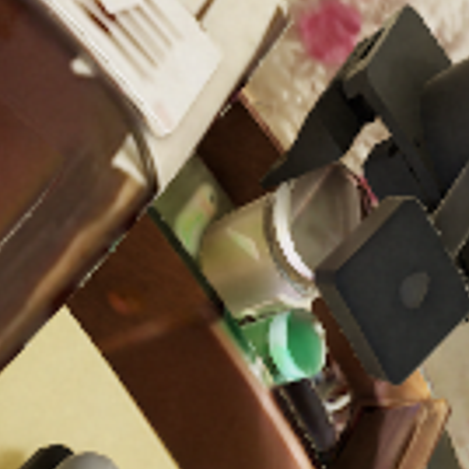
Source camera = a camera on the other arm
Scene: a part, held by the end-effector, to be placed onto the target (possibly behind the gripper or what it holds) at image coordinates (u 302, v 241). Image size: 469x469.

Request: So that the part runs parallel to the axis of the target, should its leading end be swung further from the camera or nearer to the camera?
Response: nearer
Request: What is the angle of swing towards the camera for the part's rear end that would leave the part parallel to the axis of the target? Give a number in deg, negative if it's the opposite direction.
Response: -18
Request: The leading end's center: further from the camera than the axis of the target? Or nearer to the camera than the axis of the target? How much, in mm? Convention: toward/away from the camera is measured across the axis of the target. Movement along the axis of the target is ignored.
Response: Hard to tell from this view: somewhere between 5.0 mm nearer and 7.0 mm further. I'd look again from closer, or from another side.
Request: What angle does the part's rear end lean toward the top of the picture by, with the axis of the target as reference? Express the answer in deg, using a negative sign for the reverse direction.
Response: -6
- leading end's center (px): (321, 222)
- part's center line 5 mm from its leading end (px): (327, 220)
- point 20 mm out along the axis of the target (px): (332, 227)
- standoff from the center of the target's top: 16.0 mm
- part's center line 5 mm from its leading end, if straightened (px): (329, 218)
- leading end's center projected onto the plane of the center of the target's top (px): (297, 233)
